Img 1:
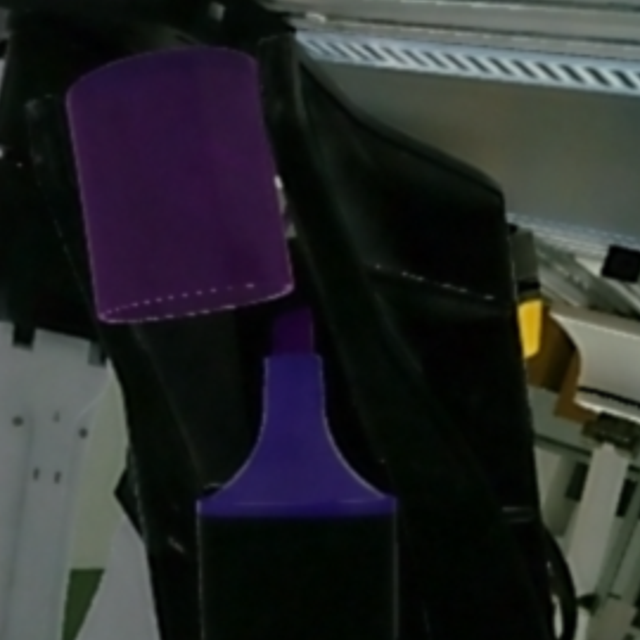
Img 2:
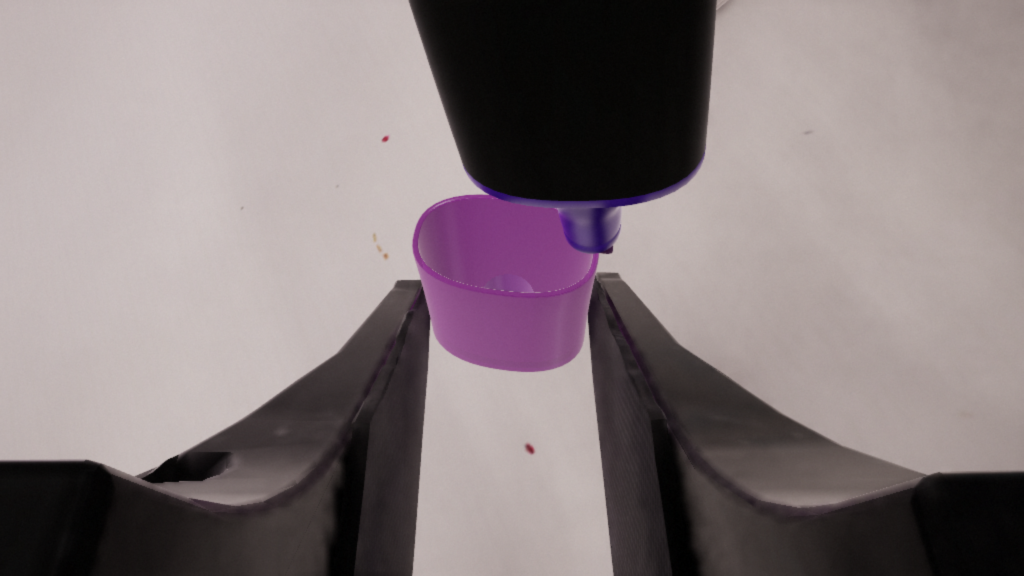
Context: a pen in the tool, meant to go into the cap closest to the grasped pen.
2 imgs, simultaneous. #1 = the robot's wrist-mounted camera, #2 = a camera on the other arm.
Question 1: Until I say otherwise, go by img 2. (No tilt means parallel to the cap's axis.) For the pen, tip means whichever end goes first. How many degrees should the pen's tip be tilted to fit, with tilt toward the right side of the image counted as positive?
-7.6°
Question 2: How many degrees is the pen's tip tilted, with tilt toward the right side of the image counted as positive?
7.6°
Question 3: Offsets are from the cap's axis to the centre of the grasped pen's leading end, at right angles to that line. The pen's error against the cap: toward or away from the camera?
Toward
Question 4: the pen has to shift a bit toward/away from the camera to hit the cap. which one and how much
away, 1.8 mm
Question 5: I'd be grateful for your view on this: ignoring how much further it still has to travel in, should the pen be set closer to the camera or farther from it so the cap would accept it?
farther
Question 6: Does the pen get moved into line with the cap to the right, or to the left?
left
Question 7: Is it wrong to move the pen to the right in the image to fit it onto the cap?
Yes
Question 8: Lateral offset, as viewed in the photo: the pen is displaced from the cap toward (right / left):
Right
